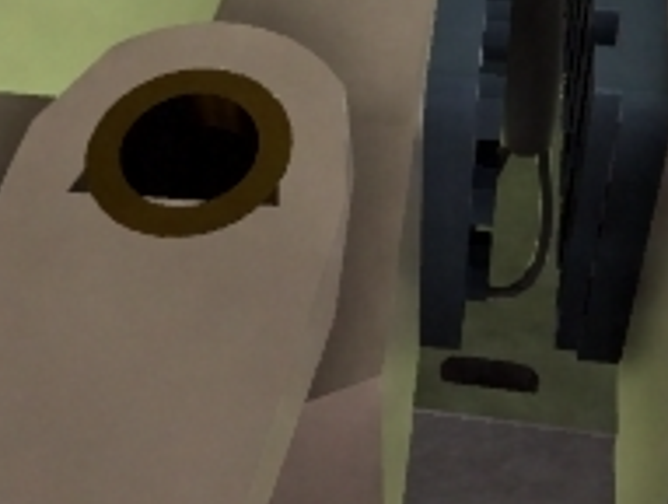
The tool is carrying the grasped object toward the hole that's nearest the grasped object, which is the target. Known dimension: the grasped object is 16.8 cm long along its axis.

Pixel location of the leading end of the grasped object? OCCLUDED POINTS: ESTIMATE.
(494, 297)
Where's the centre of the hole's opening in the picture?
(489, 373)
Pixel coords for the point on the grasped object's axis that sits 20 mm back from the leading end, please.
(514, 167)
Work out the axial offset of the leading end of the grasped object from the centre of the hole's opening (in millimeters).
12 mm
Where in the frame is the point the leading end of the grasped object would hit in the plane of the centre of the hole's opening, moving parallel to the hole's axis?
(482, 372)
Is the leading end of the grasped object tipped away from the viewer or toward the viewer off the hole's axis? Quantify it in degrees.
Away, 3.2 deg
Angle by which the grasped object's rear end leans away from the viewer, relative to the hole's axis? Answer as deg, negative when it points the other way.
-3.2
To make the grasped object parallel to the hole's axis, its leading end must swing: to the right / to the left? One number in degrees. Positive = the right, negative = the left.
-0.3
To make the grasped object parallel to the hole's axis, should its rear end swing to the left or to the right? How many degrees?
Right, 0.3 deg
